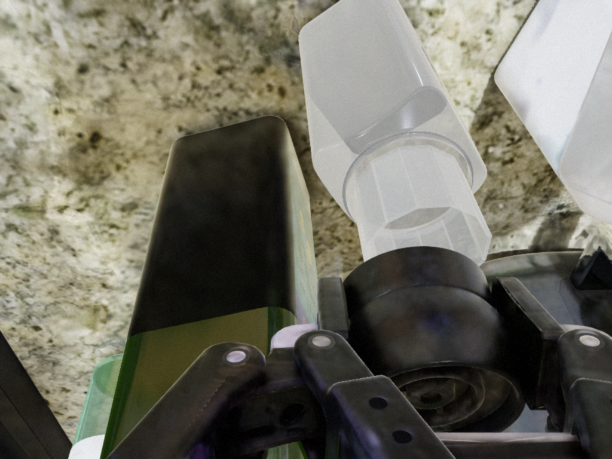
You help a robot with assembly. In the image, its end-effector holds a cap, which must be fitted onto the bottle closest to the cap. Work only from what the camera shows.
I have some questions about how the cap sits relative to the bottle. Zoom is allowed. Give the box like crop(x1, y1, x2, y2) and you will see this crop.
crop(290, 130, 610, 450)
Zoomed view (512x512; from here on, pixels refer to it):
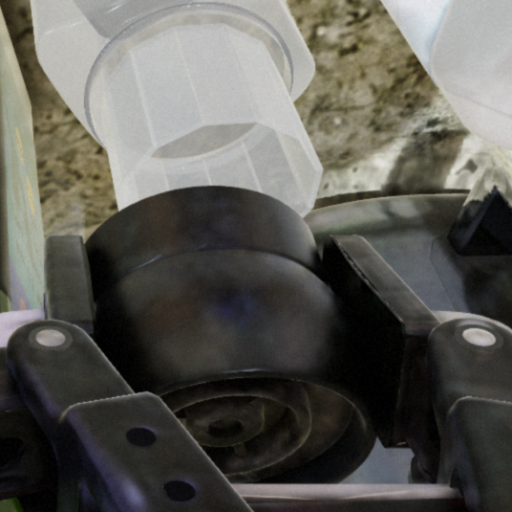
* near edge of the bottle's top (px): [200, 121]
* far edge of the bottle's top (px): [236, 258]
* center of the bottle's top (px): [220, 195]
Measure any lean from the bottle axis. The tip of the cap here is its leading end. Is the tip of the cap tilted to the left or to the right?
The tip is tilted to the right.
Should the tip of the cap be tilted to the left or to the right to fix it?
The tip should be tilted to the left.
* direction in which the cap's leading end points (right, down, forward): [-0.02, -0.68, 0.73]
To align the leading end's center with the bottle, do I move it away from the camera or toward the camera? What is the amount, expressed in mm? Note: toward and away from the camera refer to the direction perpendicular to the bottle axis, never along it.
toward, 4.8 mm
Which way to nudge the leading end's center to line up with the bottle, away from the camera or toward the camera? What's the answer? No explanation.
toward
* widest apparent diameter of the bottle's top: 204 px
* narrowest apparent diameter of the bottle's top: 138 px
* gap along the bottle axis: 12.9 mm
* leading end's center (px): [193, 269]
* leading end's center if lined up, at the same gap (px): [234, 242]
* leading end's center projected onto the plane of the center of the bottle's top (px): [181, 222]
